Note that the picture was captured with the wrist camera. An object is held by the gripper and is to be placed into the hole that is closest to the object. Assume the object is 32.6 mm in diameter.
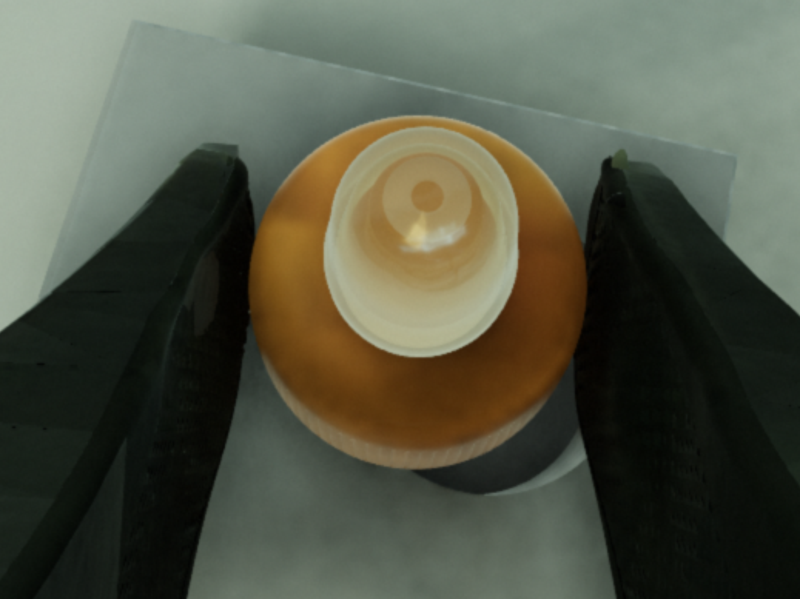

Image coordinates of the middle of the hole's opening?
(488, 343)
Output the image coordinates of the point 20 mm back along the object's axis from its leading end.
(417, 262)
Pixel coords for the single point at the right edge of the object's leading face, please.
(573, 302)
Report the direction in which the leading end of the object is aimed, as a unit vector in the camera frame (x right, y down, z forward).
[-0.01, 0.35, 0.94]
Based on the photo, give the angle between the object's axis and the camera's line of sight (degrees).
10
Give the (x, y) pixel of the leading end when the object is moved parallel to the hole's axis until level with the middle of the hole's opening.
(411, 325)
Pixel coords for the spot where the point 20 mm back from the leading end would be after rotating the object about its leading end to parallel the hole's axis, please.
(420, 267)
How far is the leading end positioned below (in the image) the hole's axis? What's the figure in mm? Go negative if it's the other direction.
-2.0
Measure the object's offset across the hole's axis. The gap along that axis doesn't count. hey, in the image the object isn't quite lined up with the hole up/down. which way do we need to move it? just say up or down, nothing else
down
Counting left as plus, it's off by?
8.9 mm
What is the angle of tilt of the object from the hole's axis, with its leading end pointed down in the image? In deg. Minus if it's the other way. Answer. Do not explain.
+1
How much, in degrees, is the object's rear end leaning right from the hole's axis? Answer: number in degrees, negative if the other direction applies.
-1
